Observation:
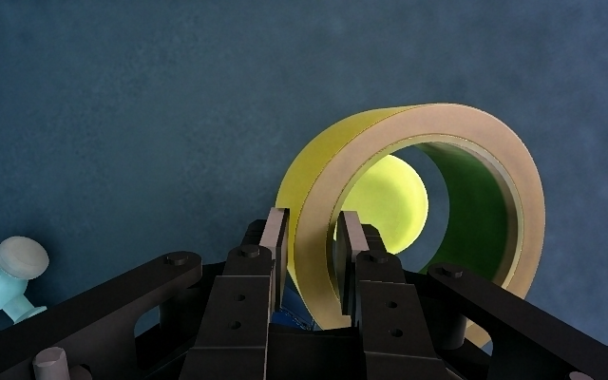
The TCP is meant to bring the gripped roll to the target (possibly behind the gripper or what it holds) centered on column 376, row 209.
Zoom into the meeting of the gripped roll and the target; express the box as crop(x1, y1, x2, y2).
crop(210, 20, 570, 380)
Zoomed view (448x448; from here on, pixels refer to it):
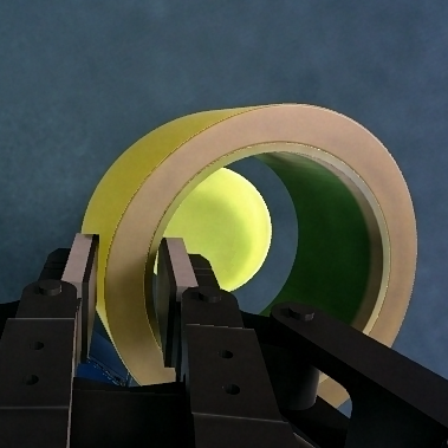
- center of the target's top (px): [207, 236]
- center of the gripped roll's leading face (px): [211, 242]
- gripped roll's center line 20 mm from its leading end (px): [232, 253]
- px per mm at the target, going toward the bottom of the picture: 2.3
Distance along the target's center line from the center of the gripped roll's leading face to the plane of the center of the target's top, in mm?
Can't tell exactly from nearly end-on: roughly 19 to 43 mm. A side view would settle it.
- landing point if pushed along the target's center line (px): [207, 236]
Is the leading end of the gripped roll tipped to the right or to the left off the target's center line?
left
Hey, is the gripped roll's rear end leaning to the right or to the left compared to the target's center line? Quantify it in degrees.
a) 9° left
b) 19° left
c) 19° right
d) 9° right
c
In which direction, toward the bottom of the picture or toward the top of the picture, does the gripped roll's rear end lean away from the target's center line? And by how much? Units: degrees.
6° down
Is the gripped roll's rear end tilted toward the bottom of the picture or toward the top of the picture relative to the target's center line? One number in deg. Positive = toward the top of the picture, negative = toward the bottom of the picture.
-6
